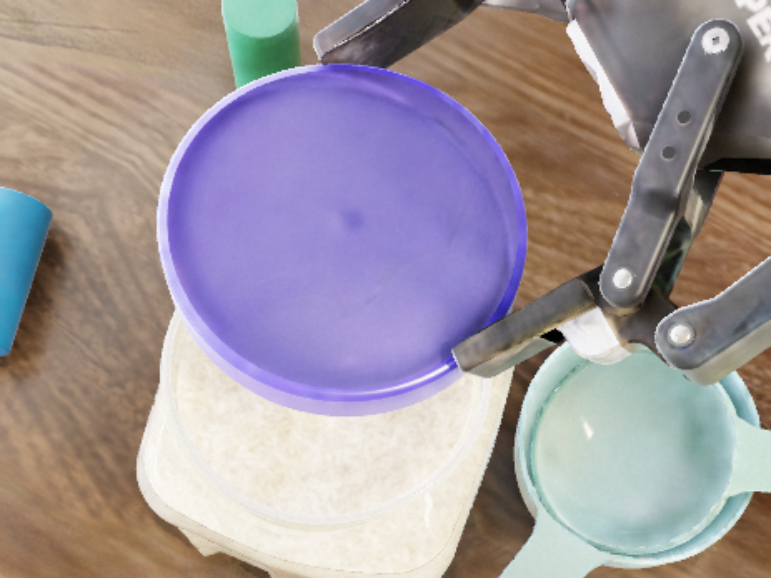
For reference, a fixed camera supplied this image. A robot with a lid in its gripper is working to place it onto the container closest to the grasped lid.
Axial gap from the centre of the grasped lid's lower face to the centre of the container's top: 15.1 mm
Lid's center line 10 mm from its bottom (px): (345, 230)
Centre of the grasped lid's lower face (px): (346, 246)
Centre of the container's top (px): (330, 363)
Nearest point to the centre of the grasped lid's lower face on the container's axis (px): (328, 346)
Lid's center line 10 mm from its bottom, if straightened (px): (345, 230)

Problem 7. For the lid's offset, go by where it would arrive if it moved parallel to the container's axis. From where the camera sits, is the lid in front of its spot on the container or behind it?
behind

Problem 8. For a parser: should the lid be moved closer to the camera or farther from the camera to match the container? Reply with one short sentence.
It should be moved closer to the camera.
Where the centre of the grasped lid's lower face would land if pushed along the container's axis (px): (347, 267)

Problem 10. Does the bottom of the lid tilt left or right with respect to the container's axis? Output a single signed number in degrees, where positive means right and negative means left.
-1
